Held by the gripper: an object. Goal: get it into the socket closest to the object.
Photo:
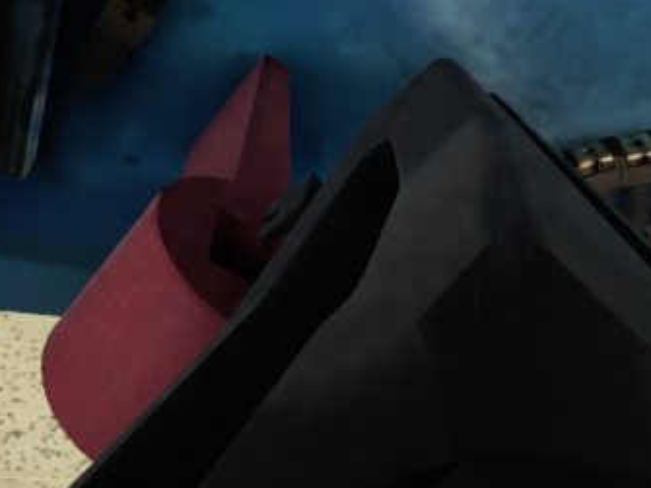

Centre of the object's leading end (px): (291, 252)
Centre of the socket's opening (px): (257, 257)
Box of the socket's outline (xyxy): [208, 207, 301, 310]
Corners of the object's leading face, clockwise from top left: (268, 207), (325, 259), (315, 299), (254, 244)
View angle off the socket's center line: 60°
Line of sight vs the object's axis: 61°
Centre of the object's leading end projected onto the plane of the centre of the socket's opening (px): (266, 280)
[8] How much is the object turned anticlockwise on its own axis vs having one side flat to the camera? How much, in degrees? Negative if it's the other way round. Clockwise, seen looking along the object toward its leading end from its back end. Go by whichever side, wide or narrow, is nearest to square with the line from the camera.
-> 19
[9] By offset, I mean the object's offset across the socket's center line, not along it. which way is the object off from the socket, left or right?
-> right
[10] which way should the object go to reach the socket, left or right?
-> left
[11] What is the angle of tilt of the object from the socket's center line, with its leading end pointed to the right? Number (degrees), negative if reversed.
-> -9
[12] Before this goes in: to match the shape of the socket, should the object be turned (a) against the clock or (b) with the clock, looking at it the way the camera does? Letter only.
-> a
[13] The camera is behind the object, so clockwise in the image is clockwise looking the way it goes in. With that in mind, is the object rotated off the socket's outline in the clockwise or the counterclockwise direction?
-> It's rotated off in the clockwise direction.
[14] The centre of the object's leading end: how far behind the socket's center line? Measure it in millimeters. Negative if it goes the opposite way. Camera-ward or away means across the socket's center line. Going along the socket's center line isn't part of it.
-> -2.9
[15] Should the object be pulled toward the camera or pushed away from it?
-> pushed
